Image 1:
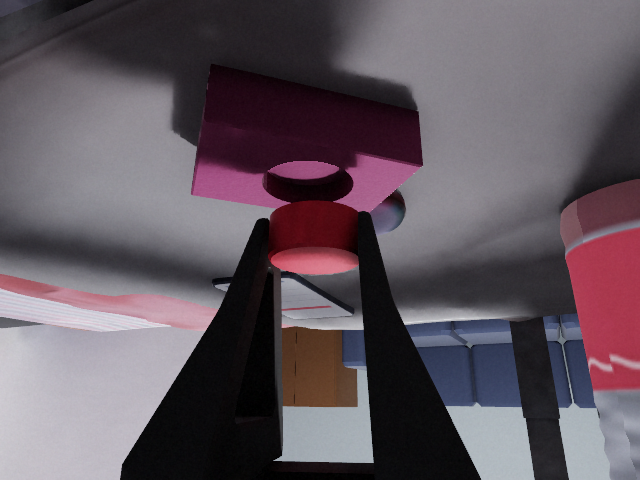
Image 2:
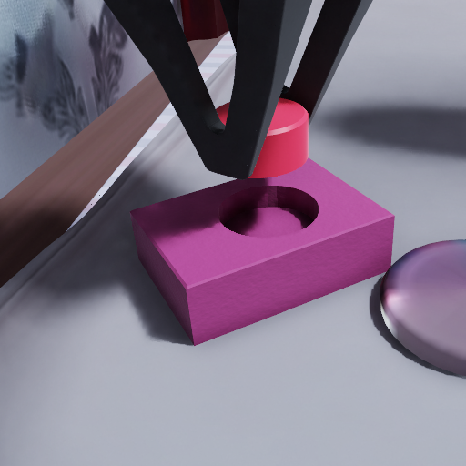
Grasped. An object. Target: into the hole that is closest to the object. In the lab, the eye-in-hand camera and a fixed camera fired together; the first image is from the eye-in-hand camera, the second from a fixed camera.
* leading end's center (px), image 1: [315, 220]
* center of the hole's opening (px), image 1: [307, 184]
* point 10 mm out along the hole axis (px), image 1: [307, 210]
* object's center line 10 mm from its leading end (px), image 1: [315, 249]
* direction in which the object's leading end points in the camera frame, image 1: [0.00, -0.93, 0.36]
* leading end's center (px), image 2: [259, 156]
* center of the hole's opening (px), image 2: [267, 209]
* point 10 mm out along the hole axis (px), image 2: [266, 181]
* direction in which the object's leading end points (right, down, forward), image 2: [0.07, 0.84, 0.53]
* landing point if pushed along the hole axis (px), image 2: [262, 200]
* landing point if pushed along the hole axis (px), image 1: [316, 177]

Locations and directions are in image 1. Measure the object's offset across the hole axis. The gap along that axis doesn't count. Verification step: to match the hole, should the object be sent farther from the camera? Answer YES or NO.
YES

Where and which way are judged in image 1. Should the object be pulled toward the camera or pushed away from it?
pushed

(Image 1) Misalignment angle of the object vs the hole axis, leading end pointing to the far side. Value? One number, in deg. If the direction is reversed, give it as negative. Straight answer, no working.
0
